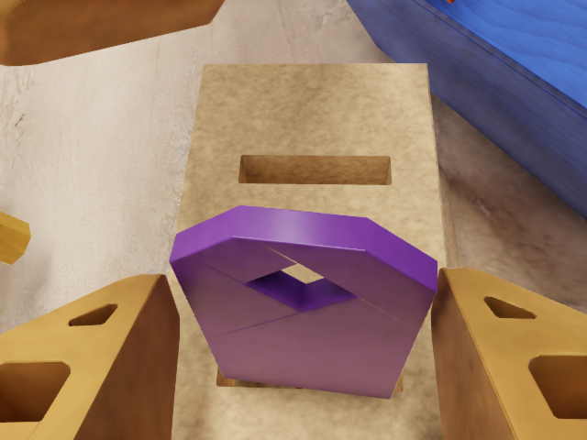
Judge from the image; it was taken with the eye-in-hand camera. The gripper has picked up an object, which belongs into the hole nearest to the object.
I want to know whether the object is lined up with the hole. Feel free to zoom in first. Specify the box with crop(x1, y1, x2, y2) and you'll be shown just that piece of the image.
crop(190, 120, 510, 440)
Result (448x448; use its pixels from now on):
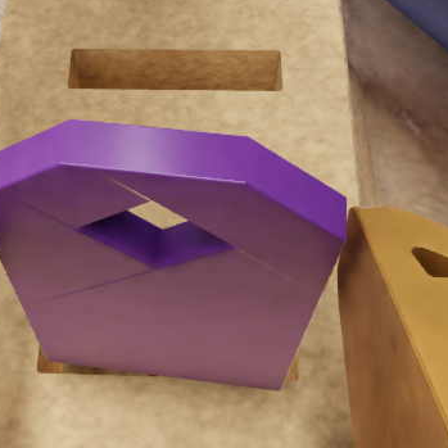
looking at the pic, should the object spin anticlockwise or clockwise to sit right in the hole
anticlockwise
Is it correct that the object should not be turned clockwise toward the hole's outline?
Yes
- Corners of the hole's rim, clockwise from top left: (42, 313), (295, 320), (298, 381), (36, 372)
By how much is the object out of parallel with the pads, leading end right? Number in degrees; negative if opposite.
-2
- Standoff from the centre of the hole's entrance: 1.4 mm
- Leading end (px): (163, 360)
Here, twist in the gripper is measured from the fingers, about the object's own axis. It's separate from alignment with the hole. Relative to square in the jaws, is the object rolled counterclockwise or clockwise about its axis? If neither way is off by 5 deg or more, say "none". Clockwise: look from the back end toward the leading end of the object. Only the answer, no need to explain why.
Clockwise
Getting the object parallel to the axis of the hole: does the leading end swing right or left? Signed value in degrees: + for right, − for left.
1
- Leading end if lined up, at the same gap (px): (167, 344)
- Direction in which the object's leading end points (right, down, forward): [0.03, 0.52, 0.85]
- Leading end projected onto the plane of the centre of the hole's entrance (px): (164, 362)
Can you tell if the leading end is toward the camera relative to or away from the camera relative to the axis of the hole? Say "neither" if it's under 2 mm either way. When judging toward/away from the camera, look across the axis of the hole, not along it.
Toward
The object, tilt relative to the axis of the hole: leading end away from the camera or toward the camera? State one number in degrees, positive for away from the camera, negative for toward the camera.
-1
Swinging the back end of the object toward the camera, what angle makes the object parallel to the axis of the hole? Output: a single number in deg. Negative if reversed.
1
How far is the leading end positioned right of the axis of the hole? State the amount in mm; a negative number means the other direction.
-0.7
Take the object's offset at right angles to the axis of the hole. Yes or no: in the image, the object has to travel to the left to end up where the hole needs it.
No
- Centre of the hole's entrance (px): (167, 346)
